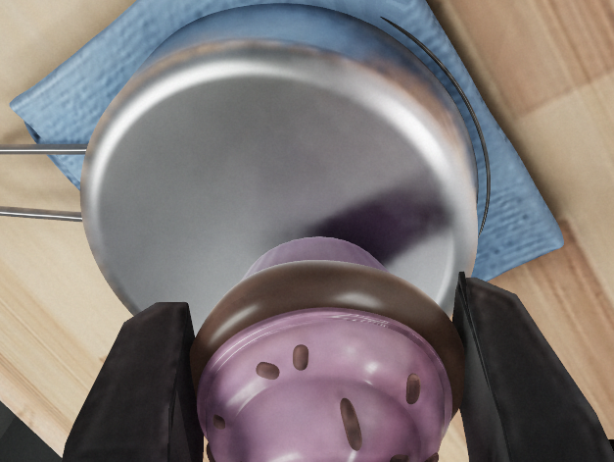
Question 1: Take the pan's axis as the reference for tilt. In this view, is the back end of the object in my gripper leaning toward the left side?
No
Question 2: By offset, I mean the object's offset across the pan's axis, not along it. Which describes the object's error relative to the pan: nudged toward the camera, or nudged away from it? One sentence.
It's nudged away from the camera.
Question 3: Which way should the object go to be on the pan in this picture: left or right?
left
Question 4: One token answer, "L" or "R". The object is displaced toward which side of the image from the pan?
R
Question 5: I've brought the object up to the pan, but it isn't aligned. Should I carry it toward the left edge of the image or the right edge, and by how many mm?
The left edge, 12 mm
